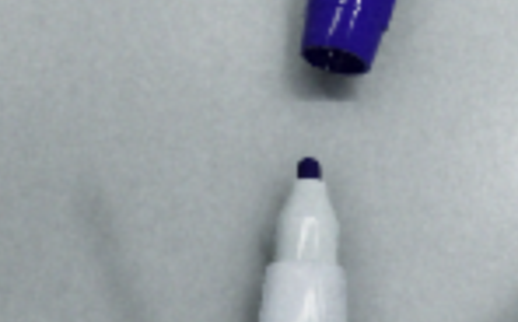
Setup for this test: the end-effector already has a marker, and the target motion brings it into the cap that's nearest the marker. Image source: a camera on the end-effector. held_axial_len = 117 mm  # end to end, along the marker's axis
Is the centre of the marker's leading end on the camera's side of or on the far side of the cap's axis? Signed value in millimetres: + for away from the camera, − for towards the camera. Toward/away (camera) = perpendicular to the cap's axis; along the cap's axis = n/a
2.1
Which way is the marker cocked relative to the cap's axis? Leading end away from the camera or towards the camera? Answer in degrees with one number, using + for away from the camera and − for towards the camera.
5
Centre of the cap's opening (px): [334, 61]
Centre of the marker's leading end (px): [308, 158]
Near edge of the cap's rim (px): [337, 49]
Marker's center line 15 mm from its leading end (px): [305, 233]
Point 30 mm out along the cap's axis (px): [297, 208]
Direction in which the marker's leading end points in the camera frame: [0.04, -0.99, 0.13]
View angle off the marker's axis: 71°
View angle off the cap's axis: 70°
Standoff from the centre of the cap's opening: 19.5 mm
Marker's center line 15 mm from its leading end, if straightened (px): [290, 232]
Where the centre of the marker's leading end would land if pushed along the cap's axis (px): [332, 64]
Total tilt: 13°
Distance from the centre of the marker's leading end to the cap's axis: 2.1 mm
